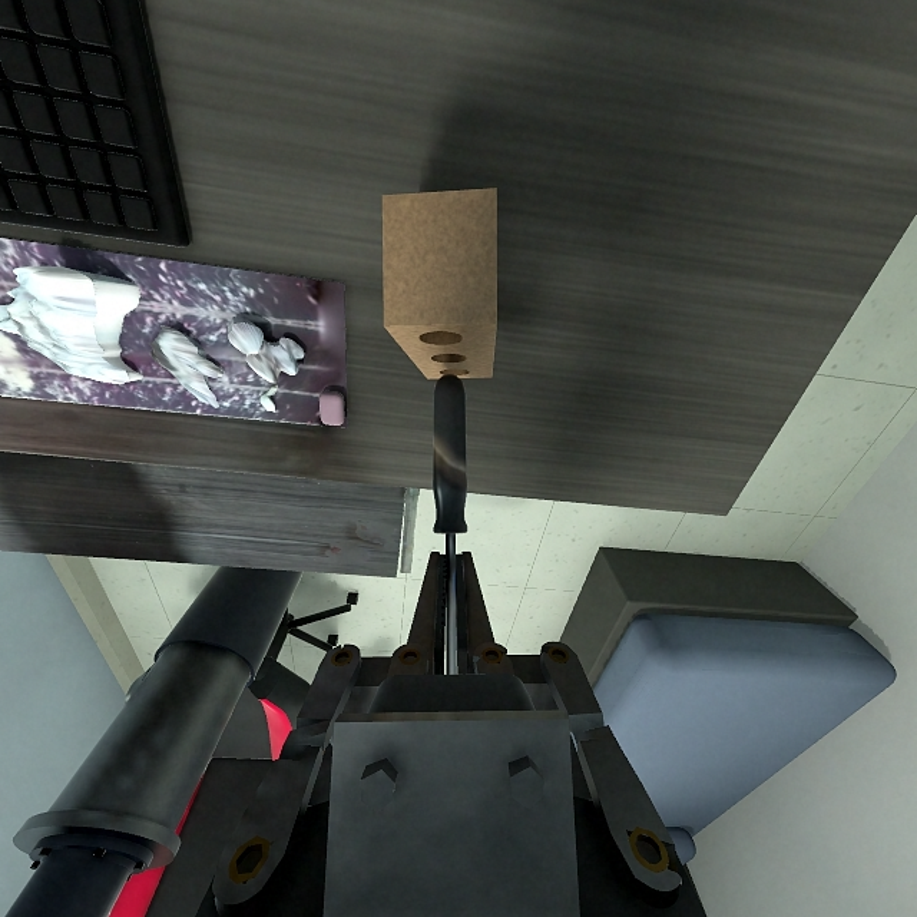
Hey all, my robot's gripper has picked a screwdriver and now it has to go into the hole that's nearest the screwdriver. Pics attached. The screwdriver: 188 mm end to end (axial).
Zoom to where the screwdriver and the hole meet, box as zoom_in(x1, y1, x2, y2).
zoom_in(310, 310, 520, 520)
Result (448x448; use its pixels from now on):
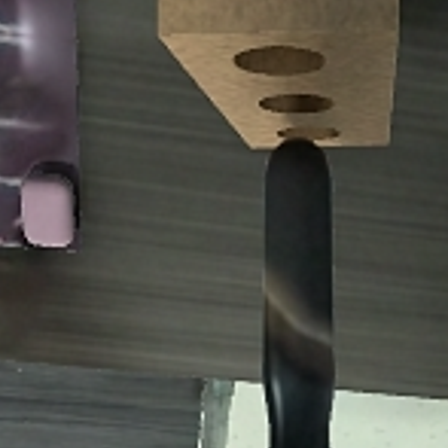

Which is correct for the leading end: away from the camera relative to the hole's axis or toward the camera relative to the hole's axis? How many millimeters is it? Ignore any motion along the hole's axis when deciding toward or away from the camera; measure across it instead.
Hard to tell from this view: somewhere between 0 mm and 13 mm away. I'd look again from closer, or from another side.

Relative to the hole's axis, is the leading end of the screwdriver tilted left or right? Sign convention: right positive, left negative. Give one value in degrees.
0

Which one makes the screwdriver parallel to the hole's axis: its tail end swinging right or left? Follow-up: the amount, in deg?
0 degrees

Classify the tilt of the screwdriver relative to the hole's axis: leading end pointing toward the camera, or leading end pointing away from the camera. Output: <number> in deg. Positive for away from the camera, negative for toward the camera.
+15

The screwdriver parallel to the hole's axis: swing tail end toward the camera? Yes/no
No

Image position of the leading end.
[297, 142]

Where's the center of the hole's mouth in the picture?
[296, 104]

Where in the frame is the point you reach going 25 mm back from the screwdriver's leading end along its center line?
[298, 229]

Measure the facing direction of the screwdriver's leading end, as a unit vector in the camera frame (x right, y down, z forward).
[-0.01, -0.97, 0.24]

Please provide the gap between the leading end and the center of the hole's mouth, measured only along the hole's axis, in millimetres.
9

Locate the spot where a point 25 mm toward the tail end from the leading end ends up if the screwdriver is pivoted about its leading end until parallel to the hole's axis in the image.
[298, 235]

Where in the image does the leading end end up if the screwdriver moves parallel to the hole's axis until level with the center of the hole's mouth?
[297, 110]
